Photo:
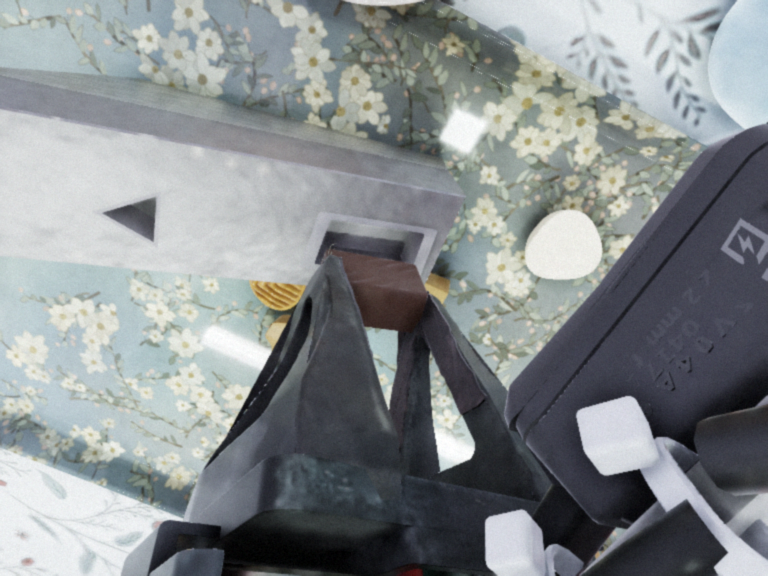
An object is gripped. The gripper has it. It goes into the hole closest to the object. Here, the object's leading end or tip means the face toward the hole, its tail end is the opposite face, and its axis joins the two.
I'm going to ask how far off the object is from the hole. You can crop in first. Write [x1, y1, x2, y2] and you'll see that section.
[270, 130, 510, 370]
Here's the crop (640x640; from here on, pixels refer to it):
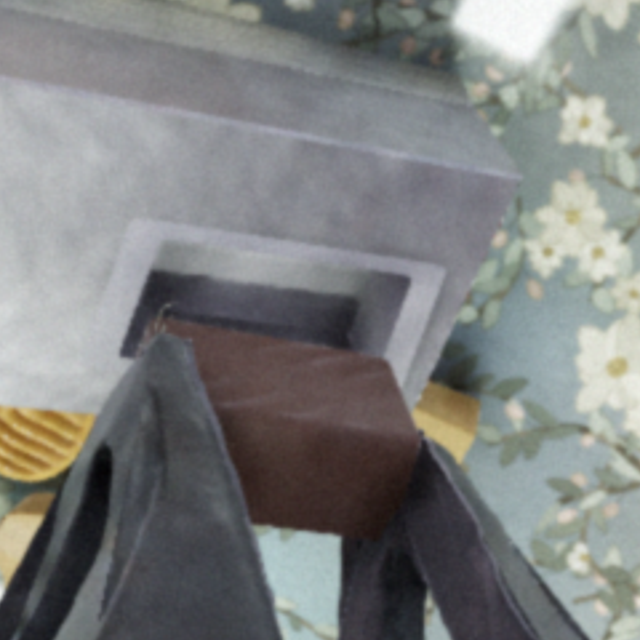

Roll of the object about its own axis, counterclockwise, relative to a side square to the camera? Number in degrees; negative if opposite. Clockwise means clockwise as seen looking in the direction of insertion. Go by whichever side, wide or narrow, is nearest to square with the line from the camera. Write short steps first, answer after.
Across its leading end, its midline runs from (128, 358) to (374, 398)
Square to the camera, that would run from (130, 411) to (379, 346)
So it's rolled about 29° clockwise
Final answer: -29

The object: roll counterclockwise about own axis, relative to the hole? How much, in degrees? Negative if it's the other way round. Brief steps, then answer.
Across its leading end, its midline runs from (128, 358) to (374, 398)
Matched to the hole, that would run from (129, 357) to (373, 399)
So it's rolled about 0°
Final answer: 0

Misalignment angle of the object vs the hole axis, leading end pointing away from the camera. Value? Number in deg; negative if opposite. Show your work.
If it were straight, the object would be seen about 41° from end-on
It's seen about 34° from end-on
Its tail end leans 41 - 34 = 7° closer to the camera, so its leading end points farther from the camera
Final answer: 7

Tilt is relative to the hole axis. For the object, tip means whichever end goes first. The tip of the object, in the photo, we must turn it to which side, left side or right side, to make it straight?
left

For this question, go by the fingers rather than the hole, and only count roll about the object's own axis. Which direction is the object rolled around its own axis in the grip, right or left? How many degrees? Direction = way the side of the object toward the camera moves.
Left, 14°

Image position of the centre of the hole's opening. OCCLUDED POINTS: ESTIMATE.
(270, 316)

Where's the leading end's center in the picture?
(255, 379)

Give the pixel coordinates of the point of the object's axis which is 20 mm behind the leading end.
(279, 470)

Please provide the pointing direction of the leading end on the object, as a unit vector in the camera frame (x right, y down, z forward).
[-0.17, -0.57, 0.80]

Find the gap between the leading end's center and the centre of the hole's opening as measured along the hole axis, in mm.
10.9 mm

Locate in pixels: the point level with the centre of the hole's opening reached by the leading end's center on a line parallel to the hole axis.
(238, 329)

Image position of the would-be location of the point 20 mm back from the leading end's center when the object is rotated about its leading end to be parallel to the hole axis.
(290, 482)

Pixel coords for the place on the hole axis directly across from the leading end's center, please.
(289, 365)
